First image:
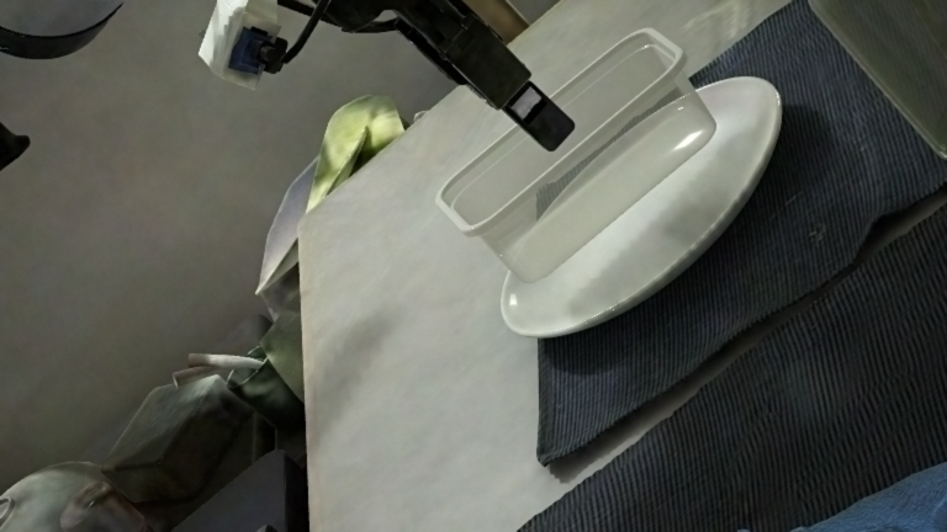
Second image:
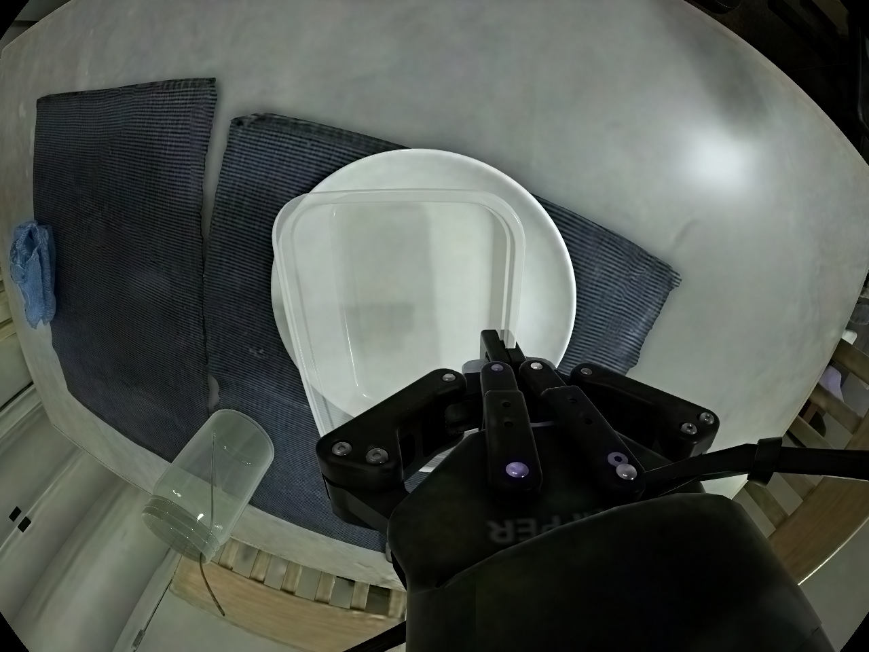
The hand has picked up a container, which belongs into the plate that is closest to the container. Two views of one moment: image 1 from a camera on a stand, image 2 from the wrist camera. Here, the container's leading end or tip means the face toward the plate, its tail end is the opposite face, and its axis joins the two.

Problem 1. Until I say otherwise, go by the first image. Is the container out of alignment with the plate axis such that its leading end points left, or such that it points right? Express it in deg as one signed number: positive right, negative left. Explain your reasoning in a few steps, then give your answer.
Leading end at (610, 194)
50 mm back along its center line: (557, 125)
If it were straight, that would be at (551, 131)
The difference has a component of 7.6 px right
At about 1.85 px/mm, that's 7.6 / 1.85 = 4.1 mm
Its tail end leans asin(4.1 / 50) = 5° that way, so its leading end points left
Answer: -5

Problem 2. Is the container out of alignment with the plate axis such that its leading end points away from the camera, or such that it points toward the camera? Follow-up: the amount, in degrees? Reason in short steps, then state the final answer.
If it were straight, the container would be seen about 69° from end-on
It's seen about 70° from end-on
Its tail end leans 70 - 69 = 1° away from the camera, so its leading end points toward the camera
Answer: Toward, 1°

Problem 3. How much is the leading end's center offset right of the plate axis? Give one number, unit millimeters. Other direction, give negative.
-8.2

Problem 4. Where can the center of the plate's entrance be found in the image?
(638, 202)

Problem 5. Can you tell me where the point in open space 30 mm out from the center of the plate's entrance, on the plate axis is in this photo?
(604, 165)

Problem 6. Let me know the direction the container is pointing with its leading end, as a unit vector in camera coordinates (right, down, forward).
[0.59, 0.73, 0.33]

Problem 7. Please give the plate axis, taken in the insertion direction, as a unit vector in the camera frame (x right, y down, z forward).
[0.65, 0.67, 0.35]

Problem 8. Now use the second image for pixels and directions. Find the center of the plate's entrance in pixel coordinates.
(416, 317)

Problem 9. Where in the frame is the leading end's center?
(415, 315)

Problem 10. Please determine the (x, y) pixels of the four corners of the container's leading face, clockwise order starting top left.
(334, 197), (492, 195), (479, 405), (361, 400)

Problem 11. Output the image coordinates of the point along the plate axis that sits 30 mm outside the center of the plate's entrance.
(408, 340)

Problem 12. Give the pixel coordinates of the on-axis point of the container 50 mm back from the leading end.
(401, 368)

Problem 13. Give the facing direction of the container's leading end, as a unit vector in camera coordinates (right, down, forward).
[0.08, -0.50, 0.86]

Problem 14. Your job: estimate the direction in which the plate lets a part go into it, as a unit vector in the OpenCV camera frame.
[0.09, -0.43, 0.90]

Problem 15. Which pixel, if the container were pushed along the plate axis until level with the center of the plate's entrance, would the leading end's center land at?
(418, 305)

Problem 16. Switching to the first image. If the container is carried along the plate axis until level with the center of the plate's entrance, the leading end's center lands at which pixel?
(627, 212)
